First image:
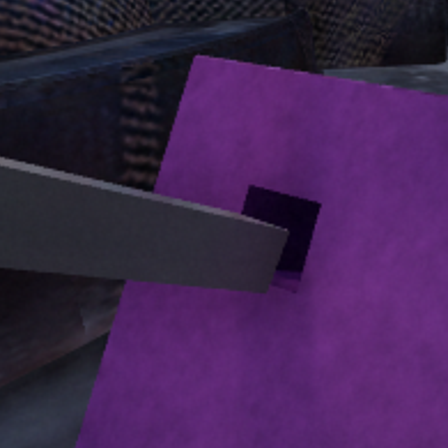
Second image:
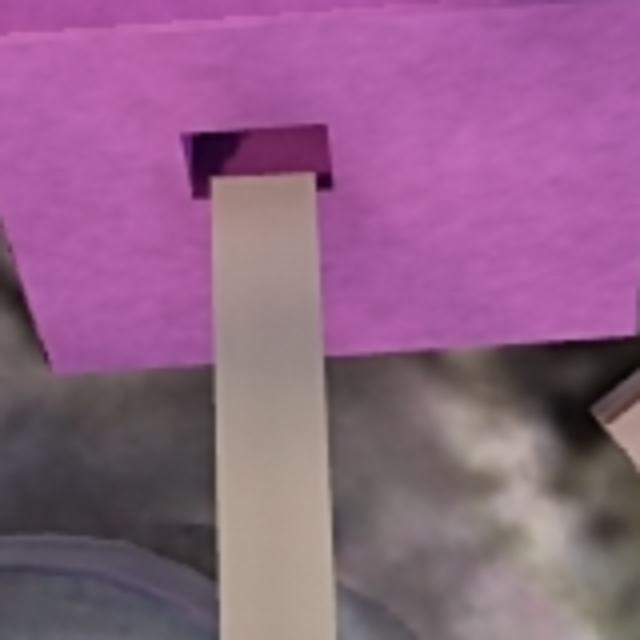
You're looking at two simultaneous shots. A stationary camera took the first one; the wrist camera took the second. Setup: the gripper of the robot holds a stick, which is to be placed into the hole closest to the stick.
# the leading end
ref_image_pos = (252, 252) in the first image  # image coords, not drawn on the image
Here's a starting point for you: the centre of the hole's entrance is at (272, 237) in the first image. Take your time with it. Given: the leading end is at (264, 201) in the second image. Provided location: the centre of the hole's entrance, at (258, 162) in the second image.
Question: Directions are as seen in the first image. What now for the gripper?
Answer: Tilt the stick's rear end 5° down in the image, pivoting on its leading end. Shift the stick 0.19 cm up in the image. Then guide it straight in.
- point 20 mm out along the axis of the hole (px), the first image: (92, 220)
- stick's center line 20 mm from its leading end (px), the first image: (63, 220)
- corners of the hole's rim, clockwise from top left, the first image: (249, 184), (321, 203), (296, 293), (225, 269)
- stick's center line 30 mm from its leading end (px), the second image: (276, 546)
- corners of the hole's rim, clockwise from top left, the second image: (180, 134), (327, 123), (334, 189), (193, 199)
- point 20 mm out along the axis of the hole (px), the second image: (268, 395)
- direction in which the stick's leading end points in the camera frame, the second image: [-0.02, -0.84, 0.54]
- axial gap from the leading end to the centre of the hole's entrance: 0.24 cm
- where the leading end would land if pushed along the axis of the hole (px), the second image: (263, 173)
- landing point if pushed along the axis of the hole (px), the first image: (269, 253)
